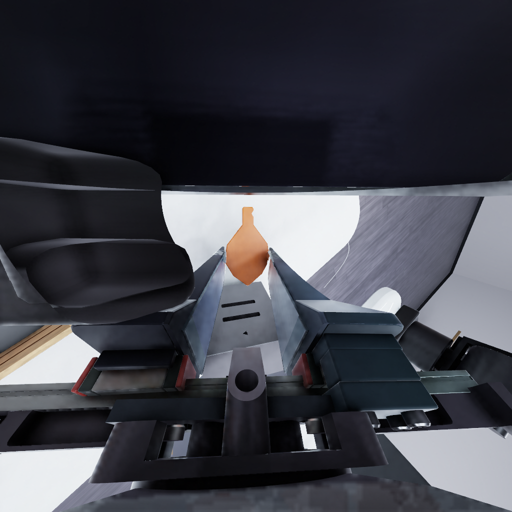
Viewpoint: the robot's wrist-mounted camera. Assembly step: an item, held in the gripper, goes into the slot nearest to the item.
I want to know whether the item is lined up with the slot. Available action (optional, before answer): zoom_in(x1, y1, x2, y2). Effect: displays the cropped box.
zoom_in(170, 190, 350, 370)
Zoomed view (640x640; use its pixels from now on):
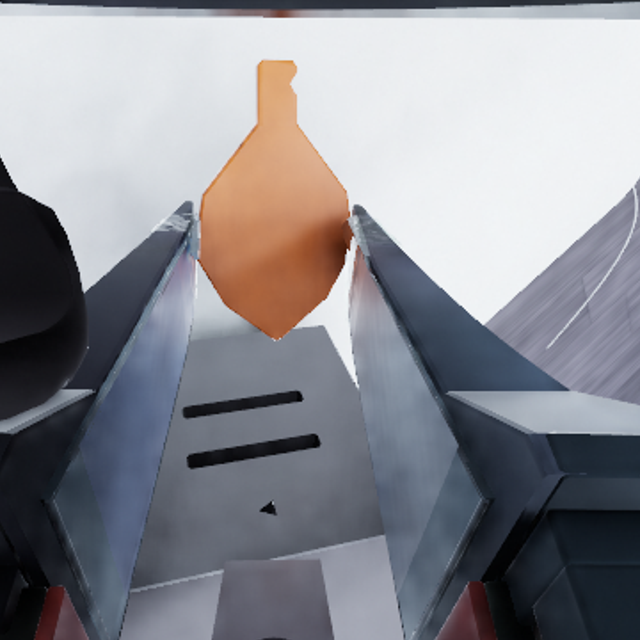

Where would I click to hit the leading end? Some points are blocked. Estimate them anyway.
x=276, y=338

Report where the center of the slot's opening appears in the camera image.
x=255, y=450

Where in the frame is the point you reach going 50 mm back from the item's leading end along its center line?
x=276, y=100

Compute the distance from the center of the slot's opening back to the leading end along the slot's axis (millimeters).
32.7 mm

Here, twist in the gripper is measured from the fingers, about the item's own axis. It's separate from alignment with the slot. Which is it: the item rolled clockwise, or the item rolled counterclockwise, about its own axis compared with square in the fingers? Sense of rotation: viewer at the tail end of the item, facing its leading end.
counterclockwise

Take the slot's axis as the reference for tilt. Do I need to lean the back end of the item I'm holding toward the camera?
Yes.

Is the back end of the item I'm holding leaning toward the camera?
No.

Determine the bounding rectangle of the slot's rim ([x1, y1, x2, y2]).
[186, 433, 322, 469]

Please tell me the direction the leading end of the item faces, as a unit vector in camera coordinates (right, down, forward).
[-0.01, 0.98, 0.19]

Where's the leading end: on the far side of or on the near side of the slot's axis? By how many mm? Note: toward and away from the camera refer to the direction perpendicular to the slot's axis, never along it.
near side, 1.7 mm

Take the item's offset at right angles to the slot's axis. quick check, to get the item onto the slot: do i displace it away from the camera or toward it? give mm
away from the camera, 1.7 mm

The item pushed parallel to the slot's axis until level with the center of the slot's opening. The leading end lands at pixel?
x=275, y=455

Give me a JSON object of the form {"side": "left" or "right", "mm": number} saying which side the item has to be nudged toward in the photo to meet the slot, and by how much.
{"side": "left", "mm": 4.7}

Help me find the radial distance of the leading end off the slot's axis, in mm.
5.0 mm
